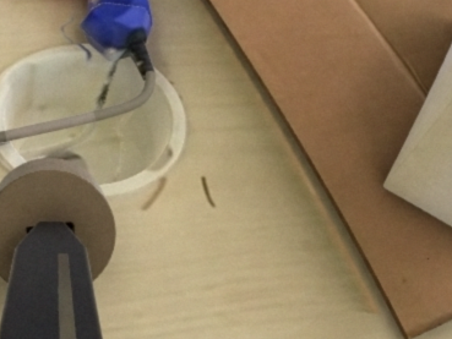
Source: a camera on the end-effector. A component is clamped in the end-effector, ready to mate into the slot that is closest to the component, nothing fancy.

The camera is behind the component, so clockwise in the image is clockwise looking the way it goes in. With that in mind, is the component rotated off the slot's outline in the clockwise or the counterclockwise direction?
It's rotated off in the clockwise direction.

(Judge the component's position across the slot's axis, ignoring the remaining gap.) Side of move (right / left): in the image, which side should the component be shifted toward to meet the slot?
Left

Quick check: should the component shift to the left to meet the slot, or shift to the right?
It should shift to the left.

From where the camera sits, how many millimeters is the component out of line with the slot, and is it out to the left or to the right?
0.6 mm, to the right

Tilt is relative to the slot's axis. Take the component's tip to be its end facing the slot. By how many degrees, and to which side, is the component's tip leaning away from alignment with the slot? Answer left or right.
1.9 degrees, right

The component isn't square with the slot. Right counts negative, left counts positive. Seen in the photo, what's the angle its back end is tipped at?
1.9°

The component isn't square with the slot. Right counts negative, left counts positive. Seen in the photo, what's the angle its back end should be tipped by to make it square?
-1.9°

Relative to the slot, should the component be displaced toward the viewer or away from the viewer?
Away from the viewer

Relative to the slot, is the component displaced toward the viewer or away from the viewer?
Toward the viewer

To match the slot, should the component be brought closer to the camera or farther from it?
Farther

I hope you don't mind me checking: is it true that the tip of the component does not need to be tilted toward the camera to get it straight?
Yes

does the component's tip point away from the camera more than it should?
no
